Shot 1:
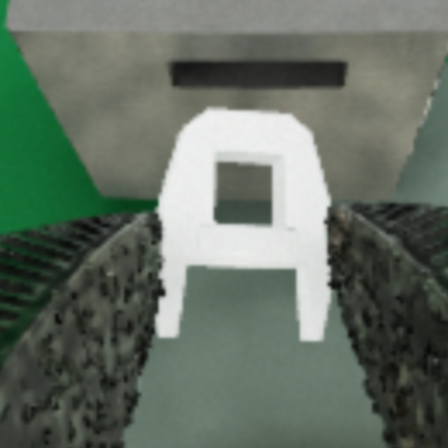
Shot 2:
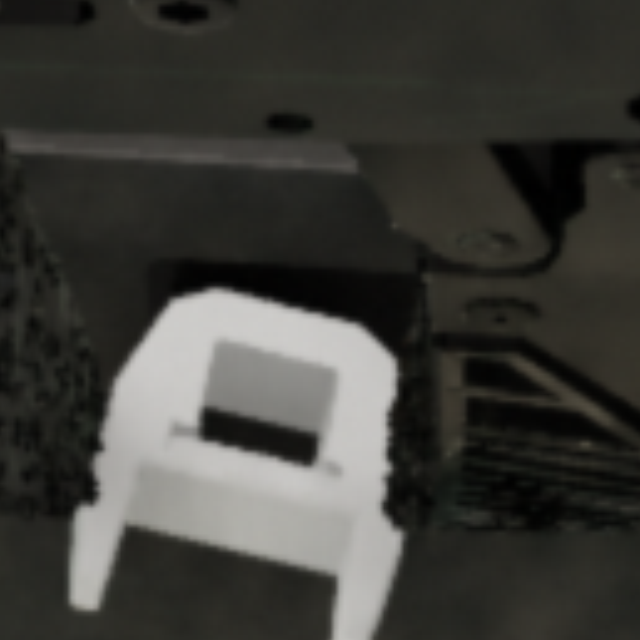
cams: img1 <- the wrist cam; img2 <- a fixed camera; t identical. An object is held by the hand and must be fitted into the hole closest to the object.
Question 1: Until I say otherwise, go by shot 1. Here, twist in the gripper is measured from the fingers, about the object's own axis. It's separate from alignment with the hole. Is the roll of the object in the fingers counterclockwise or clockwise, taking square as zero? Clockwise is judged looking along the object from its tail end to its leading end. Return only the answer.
clockwise

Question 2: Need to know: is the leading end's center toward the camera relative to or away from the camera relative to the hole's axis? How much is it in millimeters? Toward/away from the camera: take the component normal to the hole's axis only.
toward, 3.8 mm

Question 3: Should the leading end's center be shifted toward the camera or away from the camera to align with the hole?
away

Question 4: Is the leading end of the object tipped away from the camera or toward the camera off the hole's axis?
toward

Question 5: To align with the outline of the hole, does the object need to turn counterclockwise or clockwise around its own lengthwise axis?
counterclockwise

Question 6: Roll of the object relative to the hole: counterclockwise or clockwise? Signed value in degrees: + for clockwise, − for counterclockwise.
15
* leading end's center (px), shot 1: [245, 116]
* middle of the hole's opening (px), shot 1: [257, 74]
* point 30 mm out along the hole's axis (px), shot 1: [255, 283]
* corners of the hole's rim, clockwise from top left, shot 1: [165, 60], [349, 60], [344, 88], [172, 87]
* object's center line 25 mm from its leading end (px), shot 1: [243, 301]
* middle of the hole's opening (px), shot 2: [317, 322]
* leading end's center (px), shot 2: [280, 336]
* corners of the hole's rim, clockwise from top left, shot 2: [146, 256], [486, 277], [488, 387], [150, 366]
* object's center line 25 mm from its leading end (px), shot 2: [231, 564]
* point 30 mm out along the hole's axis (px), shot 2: [257, 552]
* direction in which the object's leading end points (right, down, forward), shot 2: [0.11, -0.67, 0.73]
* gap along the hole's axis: 7.8 mm
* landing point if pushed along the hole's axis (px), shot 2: [295, 277]
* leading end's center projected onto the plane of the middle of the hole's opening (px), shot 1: [246, 63]

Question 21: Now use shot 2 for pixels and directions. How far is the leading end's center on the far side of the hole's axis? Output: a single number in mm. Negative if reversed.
-3.4

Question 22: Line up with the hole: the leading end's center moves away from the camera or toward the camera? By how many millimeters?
away, 3.4 mm
